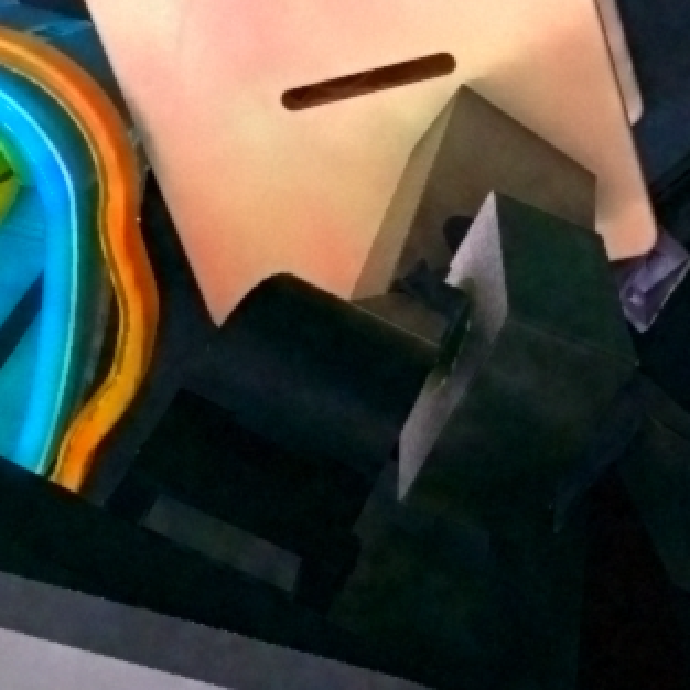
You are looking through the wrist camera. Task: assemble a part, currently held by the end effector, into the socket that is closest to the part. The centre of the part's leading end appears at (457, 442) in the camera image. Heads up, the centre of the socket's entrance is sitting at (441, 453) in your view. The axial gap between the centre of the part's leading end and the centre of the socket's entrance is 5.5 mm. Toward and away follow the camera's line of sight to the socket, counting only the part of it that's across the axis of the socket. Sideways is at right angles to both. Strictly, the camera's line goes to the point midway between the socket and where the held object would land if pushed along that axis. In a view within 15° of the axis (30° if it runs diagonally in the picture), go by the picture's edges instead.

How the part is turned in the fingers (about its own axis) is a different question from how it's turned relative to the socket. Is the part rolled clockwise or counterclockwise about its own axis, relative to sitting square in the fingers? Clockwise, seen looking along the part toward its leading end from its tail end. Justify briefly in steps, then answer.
Across its leading end, its midline runs from (400, 421) to (513, 462)
Square in the fingers, that would run from (401, 414) to (513, 470)
So it's rolled about 10° counterclockwise
=> counterclockwise

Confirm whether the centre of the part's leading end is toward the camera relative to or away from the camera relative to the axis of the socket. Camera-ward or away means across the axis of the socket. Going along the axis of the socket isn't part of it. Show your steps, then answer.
Leading end at (457, 442), socket at (441, 453)
Gap along the axis ≈ 5.5 mm
Pushed straight in, it lands at (439, 463)
Its miss has a component of 7.6 px toward the camera
Scale that way ≈ 3.69 px/mm
Offset = 7.6 / 3.69 = 2.1 mm
=> toward

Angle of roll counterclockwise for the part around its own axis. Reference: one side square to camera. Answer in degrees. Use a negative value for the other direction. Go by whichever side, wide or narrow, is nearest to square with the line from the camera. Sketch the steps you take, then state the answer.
Across its leading end, its midline runs from (400, 421) to (513, 462)
Square to the camera, that would run from (404, 407) to (511, 478)
So it's rolled about 22° counterclockwise
=> 22

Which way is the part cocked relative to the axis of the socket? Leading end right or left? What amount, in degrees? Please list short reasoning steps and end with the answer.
Leading end at (457, 442)
30 mm back along its center line: (539, 302)
If it were straight, that would be at (563, 320)
The difference has a component of 29.3 px left
At about 6.42 px/mm, that's 29.3 / 6.42 = 4.6 mm
Its tail end leans asin(4.6 / 30) = 9° that way, so its leading end points right
=> right, 9°

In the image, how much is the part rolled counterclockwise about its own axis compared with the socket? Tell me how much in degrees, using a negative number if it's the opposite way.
9

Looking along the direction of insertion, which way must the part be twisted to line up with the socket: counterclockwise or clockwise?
clockwise
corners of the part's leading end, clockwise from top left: (402, 351), (506, 389), (523, 550), (397, 508)
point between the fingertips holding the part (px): (514, 341)
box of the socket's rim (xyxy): [359, 349, 507, 580]
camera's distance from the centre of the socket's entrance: 19.8 cm
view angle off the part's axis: 54°
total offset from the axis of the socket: 2.2 mm
